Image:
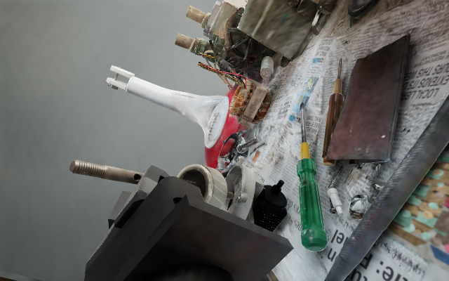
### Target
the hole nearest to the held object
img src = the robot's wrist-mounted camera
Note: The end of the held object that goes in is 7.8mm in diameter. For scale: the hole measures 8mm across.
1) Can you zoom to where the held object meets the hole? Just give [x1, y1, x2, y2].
[160, 140, 260, 240]
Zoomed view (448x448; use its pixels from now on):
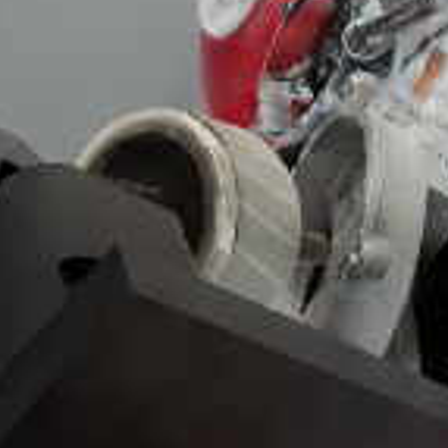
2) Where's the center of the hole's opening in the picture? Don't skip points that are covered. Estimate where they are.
(344, 268)
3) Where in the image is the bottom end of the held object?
(317, 250)
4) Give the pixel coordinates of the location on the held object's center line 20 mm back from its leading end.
(272, 241)
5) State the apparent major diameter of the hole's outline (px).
34 px
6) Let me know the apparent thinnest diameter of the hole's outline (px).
11 px
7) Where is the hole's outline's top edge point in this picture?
(349, 252)
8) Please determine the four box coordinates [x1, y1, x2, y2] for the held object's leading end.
[304, 234, 330, 266]
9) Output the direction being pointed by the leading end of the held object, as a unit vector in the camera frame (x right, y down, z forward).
[0.55, 0.28, 0.79]
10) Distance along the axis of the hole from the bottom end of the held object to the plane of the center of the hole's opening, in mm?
7.9 mm
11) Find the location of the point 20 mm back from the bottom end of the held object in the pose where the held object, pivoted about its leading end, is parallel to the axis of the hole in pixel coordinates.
(243, 223)
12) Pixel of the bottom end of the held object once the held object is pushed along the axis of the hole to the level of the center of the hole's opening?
(346, 260)
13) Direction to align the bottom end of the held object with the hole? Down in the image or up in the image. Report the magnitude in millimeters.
down, 2.0 mm
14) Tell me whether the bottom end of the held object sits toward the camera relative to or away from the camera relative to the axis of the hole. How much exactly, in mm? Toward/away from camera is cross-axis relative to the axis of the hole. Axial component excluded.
Hard to tell from this view: somewhere between 3.0 mm toward and 7.0 mm away. A closer look or another angle would help.
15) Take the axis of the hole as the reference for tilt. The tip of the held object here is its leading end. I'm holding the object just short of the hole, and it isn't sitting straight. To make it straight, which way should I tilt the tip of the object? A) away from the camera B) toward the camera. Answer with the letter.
B
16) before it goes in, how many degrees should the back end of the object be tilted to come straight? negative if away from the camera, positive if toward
-41°
